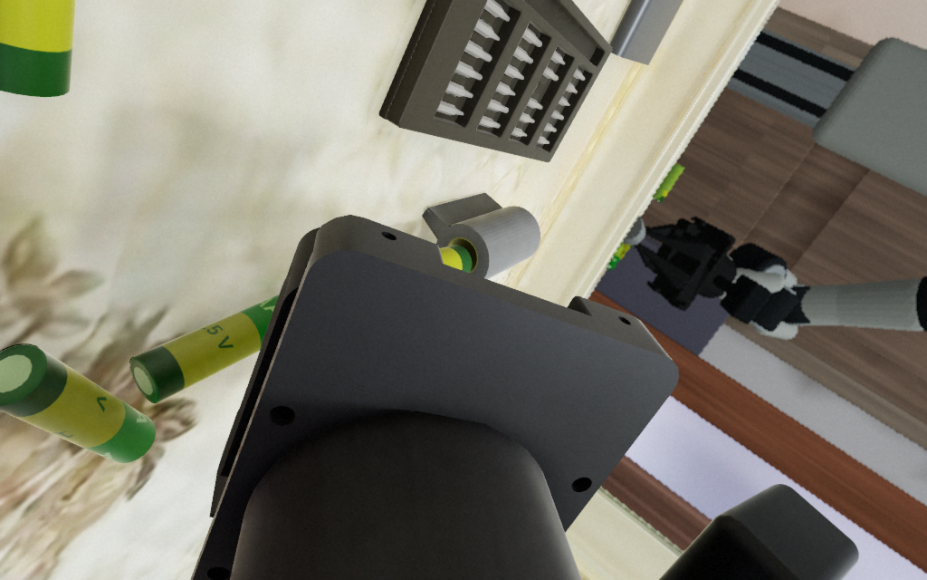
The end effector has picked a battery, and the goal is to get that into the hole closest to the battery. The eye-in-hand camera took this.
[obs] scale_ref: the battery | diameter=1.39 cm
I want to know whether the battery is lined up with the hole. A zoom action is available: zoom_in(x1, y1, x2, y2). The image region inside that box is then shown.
zoom_in(410, 200, 510, 300)
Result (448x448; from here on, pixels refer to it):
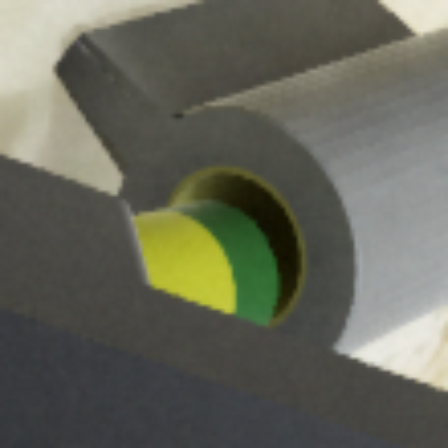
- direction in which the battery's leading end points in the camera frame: [0.54, -0.19, 0.82]
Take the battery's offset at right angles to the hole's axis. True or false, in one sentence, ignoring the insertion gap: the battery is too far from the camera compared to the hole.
False, it is not too far from the camera.
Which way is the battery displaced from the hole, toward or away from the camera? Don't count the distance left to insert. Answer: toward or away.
toward
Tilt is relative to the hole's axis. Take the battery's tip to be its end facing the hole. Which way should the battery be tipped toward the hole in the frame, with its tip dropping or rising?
rising
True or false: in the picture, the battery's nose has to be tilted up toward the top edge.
True
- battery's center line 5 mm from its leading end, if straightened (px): (184, 289)
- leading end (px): (214, 276)
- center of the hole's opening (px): (231, 251)
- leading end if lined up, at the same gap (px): (193, 267)
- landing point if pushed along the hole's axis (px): (252, 260)
